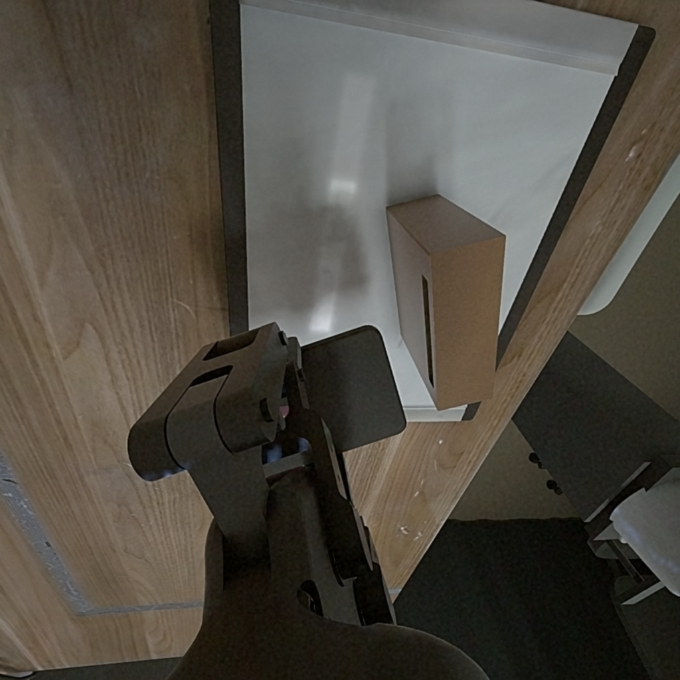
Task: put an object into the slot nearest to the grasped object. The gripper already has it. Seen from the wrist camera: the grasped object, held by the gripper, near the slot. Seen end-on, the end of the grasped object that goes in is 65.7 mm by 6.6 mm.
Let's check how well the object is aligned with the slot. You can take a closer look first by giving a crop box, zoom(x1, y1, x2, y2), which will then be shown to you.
zoom(210, 200, 530, 520)
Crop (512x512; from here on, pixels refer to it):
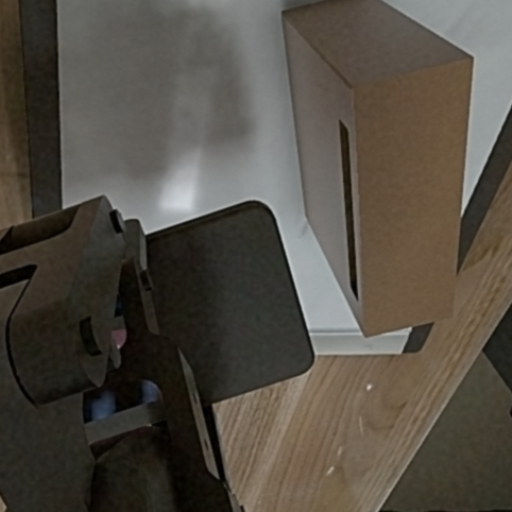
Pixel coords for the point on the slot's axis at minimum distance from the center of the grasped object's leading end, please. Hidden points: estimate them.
(283, 234)
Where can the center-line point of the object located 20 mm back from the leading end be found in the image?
(236, 305)
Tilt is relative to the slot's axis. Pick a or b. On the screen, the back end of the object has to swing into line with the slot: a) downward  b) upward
b
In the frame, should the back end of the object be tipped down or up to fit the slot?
up
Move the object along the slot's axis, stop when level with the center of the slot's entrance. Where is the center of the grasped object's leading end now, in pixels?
(359, 270)
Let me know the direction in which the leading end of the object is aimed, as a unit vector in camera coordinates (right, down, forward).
[0.95, -0.32, -0.02]
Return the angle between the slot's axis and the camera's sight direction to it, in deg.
77
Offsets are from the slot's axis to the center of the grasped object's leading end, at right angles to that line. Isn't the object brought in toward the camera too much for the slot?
No
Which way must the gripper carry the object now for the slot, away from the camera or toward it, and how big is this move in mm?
Toward the camera, 4.5 mm.
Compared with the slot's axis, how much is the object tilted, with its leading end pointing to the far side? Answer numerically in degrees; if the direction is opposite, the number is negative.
-1
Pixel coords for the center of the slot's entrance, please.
(349, 219)
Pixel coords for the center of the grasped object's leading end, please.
(294, 286)
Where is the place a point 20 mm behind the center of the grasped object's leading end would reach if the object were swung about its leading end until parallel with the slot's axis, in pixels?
(234, 300)
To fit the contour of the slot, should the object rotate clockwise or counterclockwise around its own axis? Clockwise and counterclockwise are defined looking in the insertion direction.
Clockwise
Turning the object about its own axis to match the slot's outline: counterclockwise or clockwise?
Clockwise
